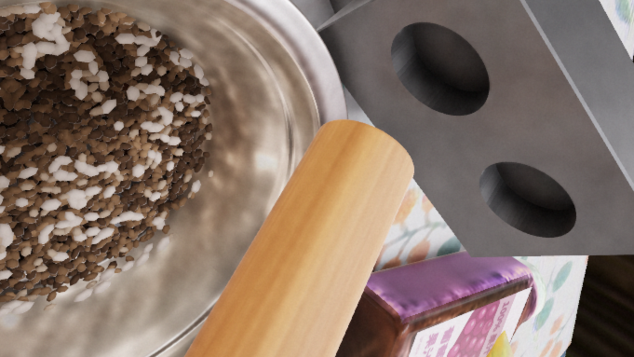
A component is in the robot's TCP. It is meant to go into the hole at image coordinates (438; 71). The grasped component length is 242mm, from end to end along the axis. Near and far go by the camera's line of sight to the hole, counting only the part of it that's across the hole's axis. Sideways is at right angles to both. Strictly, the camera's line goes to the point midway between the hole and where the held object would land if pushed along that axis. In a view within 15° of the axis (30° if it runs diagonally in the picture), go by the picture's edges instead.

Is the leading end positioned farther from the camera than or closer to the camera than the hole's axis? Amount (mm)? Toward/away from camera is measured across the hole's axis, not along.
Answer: 18.7 mm farther
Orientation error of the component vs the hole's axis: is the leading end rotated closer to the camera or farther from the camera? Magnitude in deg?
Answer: 1.4° closer
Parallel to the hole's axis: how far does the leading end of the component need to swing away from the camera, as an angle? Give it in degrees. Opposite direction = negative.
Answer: 1.4
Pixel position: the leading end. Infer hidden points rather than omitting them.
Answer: (366, 151)
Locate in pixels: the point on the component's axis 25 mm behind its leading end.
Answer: (323, 236)
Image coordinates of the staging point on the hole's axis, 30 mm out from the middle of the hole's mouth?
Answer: (372, 146)
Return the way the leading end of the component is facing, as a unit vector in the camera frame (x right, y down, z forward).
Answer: [0.34, -0.72, 0.61]
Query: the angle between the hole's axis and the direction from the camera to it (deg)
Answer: 46.3
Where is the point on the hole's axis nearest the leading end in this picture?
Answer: (396, 119)
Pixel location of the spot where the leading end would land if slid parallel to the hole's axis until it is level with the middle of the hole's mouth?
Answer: (407, 105)
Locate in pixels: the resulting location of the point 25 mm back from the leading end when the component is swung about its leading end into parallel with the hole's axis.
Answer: (304, 222)
